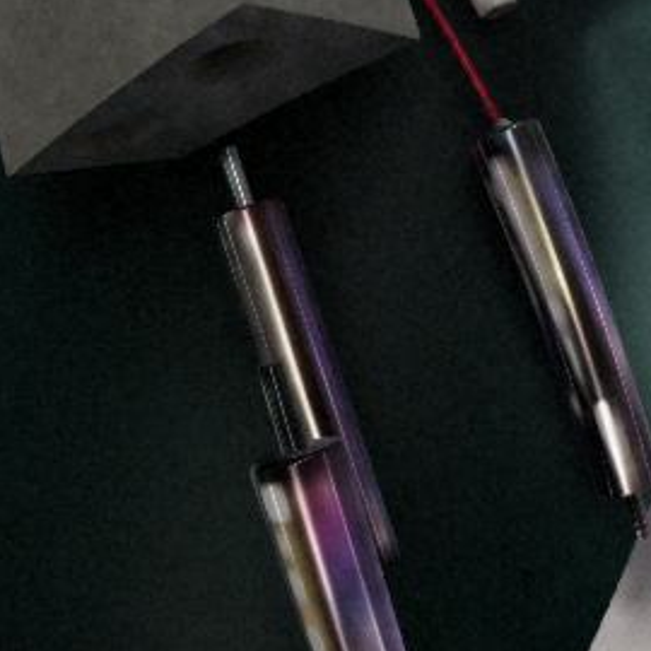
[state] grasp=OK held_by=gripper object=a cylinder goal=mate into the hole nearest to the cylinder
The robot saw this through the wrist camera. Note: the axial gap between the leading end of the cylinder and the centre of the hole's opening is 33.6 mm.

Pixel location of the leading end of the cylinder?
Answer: [269, 363]
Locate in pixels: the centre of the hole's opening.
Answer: [234, 62]
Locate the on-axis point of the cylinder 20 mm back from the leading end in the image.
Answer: [320, 528]
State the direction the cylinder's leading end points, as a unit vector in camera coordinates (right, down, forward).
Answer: [-0.28, -0.95, -0.10]
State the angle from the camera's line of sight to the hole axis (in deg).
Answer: 70.9
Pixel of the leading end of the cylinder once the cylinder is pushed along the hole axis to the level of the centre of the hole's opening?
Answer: [189, 84]
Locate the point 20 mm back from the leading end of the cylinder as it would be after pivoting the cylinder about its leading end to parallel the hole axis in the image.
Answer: [318, 525]
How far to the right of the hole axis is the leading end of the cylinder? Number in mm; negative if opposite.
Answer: -5
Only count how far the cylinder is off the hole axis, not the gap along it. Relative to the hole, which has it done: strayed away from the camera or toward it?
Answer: away
